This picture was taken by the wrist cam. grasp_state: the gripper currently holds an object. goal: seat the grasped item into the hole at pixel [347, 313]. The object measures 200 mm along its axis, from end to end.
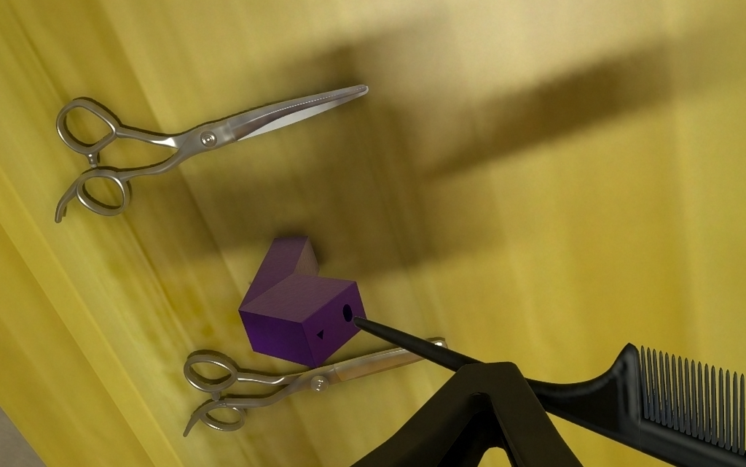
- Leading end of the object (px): (354, 320)
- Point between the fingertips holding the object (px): (492, 379)
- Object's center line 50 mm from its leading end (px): (465, 365)
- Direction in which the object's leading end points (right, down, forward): [-0.65, -0.14, 0.75]
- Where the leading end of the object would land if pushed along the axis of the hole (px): (314, 313)
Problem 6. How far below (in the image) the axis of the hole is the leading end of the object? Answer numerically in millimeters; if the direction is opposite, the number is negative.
2
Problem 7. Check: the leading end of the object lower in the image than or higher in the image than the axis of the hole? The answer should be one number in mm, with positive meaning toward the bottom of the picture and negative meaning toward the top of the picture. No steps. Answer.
2
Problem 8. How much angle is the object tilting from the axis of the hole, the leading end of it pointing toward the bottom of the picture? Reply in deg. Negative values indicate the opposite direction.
-7
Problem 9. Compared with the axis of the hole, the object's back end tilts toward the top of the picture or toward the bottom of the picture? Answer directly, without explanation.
Down
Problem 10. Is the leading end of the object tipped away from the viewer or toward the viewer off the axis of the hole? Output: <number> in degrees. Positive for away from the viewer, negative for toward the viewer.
7
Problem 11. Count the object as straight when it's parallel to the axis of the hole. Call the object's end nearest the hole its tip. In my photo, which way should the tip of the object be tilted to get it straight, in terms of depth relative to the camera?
Toward the camera
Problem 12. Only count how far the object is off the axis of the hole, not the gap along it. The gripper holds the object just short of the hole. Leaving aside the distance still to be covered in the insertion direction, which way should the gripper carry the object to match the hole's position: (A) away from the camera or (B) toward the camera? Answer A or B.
A
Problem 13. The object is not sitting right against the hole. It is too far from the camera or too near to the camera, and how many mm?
Too near to the camera, by 18 mm.
